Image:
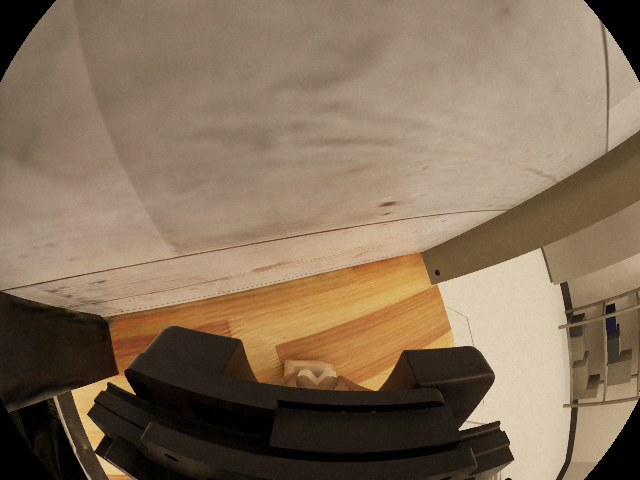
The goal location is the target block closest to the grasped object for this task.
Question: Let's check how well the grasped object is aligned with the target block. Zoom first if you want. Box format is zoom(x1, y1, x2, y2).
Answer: zoom(260, 350, 360, 450)
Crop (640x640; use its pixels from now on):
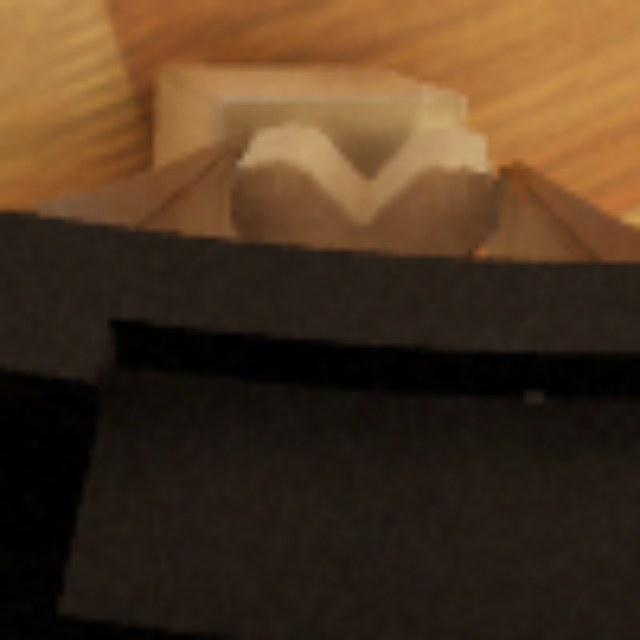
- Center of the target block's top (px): (344, 224)
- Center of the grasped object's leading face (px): (366, 235)
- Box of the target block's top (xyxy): [213, 92, 468, 355]
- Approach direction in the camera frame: [-0.36, 0.34, 0.87]
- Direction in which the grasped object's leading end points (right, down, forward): [0.01, 0.37, 0.93]
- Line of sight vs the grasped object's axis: 12.6 degrees
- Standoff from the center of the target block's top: 7 mm
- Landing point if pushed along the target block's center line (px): (343, 222)
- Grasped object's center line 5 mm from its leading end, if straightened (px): (382, 244)
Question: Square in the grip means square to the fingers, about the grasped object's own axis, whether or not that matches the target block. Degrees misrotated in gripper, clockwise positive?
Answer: -3.0°
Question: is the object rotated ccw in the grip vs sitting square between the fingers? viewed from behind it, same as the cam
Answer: yes
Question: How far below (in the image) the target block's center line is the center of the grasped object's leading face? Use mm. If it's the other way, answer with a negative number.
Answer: 0
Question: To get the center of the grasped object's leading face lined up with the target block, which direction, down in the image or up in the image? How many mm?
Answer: 0 mm
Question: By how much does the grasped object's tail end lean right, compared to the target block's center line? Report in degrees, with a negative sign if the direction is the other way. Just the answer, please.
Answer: -21.9
